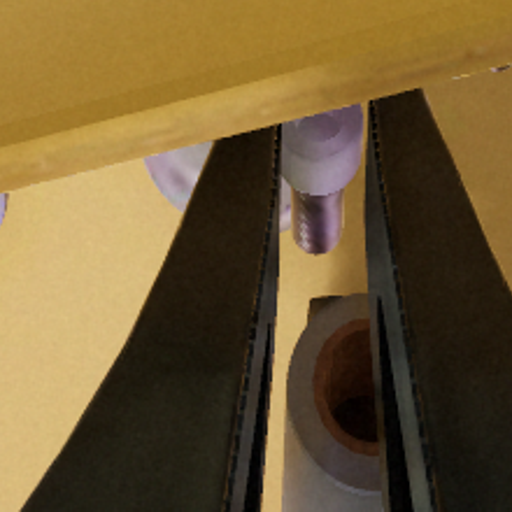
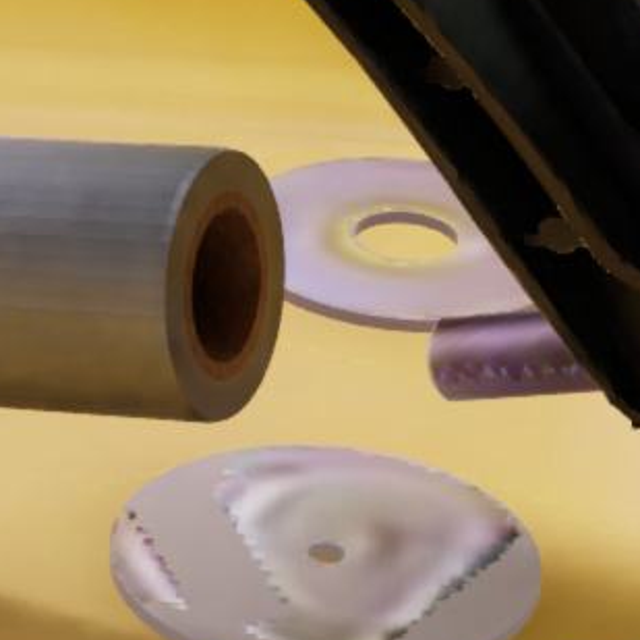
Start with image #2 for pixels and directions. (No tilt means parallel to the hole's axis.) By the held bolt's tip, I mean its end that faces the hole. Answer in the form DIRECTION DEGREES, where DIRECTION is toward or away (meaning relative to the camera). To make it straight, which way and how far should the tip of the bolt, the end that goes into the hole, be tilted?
toward 3

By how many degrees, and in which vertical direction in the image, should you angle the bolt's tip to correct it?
7° up

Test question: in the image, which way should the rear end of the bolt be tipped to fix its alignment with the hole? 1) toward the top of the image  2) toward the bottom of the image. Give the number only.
2

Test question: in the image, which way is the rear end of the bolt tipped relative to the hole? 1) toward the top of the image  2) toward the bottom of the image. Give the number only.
1

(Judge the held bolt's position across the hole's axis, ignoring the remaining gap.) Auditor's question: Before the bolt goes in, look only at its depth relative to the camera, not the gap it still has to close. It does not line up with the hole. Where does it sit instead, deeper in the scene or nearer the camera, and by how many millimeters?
Deeper in the scene, 11 mm

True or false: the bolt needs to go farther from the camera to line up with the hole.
False

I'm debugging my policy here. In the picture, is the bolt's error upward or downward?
Downward
